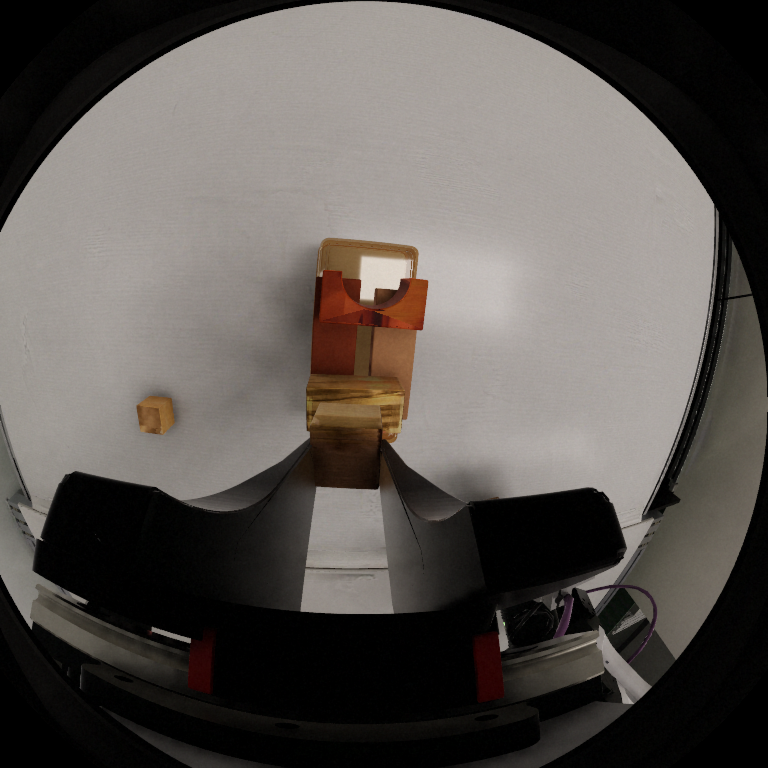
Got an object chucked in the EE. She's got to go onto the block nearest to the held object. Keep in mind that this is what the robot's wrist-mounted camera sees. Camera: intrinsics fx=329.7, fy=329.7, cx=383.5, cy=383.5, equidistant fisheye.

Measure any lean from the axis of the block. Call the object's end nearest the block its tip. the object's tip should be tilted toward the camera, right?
yes

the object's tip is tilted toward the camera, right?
no

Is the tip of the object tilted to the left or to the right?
The tip is tilted to the right.

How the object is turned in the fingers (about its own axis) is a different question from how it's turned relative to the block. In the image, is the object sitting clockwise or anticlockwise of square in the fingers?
clockwise

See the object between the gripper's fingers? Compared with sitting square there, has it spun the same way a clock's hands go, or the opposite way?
It has spun the same way as a clock's hands, by 2.2°.

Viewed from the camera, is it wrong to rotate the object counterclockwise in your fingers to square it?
No

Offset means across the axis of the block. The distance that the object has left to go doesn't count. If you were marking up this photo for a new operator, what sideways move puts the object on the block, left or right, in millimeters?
Right, 4.4 mm

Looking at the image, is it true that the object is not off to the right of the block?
Yes

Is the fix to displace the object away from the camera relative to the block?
Yes
